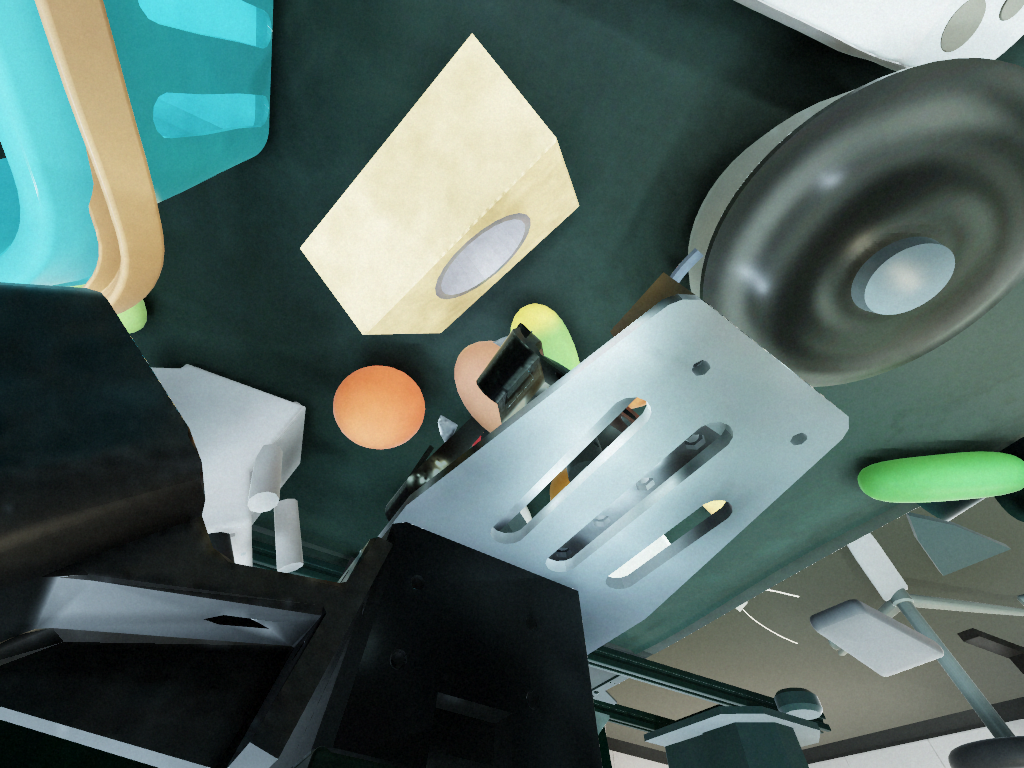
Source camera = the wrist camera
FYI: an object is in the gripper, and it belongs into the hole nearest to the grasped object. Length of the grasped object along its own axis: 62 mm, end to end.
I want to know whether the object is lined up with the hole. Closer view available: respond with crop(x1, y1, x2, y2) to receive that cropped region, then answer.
crop(320, 190, 610, 480)
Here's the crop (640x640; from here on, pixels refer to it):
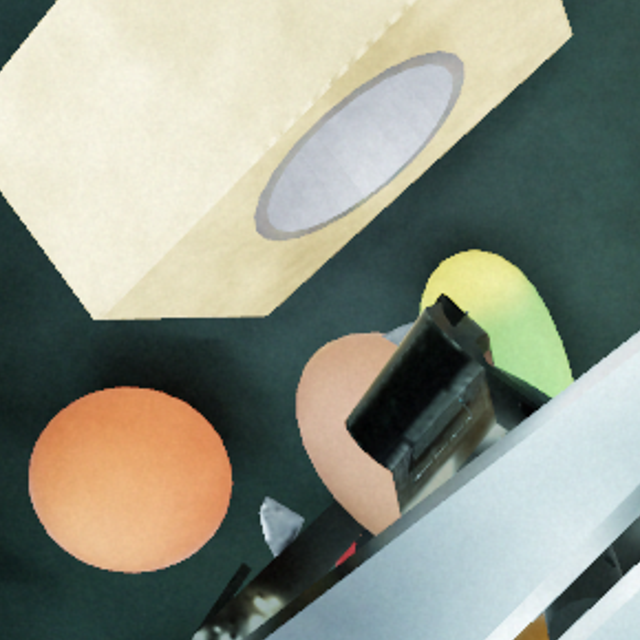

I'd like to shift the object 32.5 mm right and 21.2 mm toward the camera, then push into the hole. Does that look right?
Not yet. Tilt the object's back end 12 degrees left and 3 degrees away from the camera, pivoting on its leading end. Then make that move, and guide it straight in.
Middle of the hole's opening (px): (361, 154)
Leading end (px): (314, 357)
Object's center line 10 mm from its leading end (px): (348, 387)
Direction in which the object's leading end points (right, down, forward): [-0.75, -0.65, 0.11]
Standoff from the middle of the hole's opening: 21.1 mm
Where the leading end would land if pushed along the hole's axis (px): (257, 281)
